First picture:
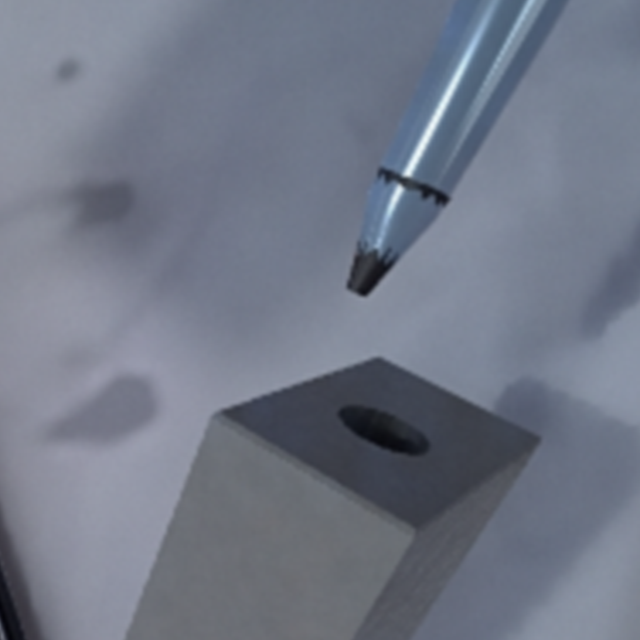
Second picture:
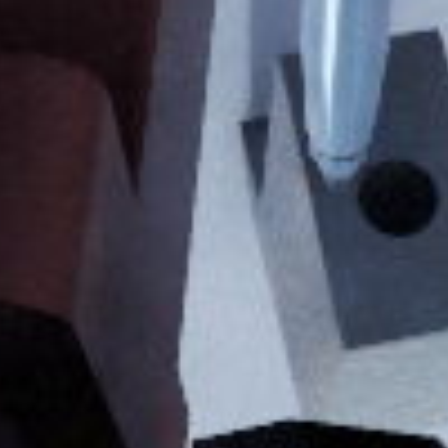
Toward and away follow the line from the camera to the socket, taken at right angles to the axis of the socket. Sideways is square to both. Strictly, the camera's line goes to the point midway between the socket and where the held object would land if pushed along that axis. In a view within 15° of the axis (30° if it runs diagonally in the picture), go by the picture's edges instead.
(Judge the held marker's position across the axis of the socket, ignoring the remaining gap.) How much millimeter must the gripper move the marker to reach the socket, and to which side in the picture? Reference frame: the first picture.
8 mm to the right

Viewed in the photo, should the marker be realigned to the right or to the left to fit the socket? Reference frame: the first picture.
Right

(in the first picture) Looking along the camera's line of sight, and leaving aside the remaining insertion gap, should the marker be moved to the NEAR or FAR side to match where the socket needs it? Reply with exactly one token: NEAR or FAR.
NEAR

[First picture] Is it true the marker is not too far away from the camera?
No

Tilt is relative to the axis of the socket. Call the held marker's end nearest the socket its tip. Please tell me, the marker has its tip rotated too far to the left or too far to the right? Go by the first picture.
Too far to the left.

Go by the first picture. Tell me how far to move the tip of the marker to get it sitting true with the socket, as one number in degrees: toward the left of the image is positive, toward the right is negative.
-3.0°

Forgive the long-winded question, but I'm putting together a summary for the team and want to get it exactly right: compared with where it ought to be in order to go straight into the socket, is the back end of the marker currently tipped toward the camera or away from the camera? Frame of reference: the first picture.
Away
